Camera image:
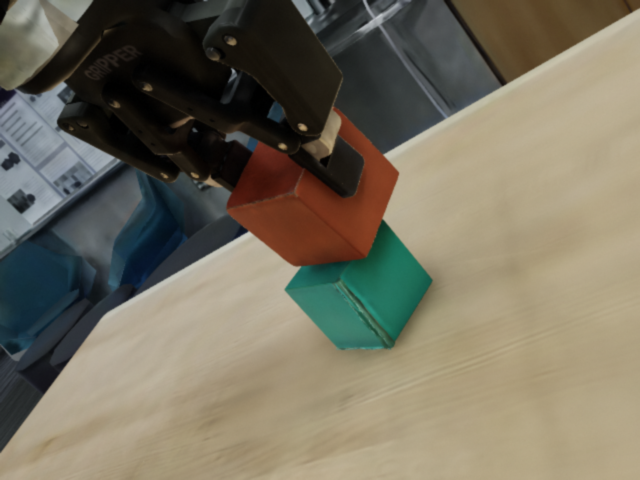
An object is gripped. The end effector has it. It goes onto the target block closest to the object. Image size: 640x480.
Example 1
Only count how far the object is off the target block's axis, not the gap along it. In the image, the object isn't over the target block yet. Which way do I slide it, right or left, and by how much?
Left, 15.8 mm
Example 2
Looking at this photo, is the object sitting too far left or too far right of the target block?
It's sitting too far right.
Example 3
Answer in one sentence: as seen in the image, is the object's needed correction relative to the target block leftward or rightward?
Its needed correction is leftward.
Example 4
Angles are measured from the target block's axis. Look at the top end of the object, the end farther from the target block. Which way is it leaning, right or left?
Left
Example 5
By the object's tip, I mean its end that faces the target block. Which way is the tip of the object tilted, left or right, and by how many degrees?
Right, 6 degrees
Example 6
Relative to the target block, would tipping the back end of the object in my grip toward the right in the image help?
Yes
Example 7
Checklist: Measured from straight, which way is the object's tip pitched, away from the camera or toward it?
The tip is pitched 12° away from the camera.
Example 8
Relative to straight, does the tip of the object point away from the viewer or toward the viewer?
away
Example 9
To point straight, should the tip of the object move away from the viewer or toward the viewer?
toward
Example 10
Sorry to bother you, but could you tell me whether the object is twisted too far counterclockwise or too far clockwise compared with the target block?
Counterclockwise
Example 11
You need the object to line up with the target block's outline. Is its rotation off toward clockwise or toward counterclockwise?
It's off toward counterclockwise.
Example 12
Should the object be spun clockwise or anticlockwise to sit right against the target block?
clockwise
